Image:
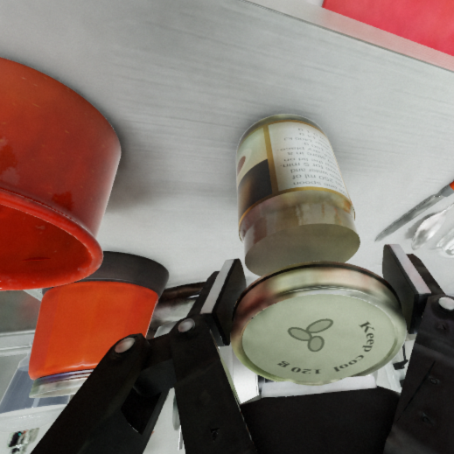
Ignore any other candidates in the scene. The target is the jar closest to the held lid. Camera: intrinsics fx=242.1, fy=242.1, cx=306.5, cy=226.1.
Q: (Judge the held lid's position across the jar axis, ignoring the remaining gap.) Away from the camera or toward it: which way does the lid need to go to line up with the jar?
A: away

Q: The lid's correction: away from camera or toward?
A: Away from the camera.

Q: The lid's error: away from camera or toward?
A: Toward the camera.

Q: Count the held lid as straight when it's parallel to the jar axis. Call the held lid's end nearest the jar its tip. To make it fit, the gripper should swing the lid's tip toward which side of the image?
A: Left

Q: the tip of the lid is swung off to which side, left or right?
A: right

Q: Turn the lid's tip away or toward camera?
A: toward

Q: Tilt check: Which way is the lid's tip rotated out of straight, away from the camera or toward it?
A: The tip is rotated 24° away from the camera.

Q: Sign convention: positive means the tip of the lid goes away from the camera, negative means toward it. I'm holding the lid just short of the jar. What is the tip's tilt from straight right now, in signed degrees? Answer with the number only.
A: 24
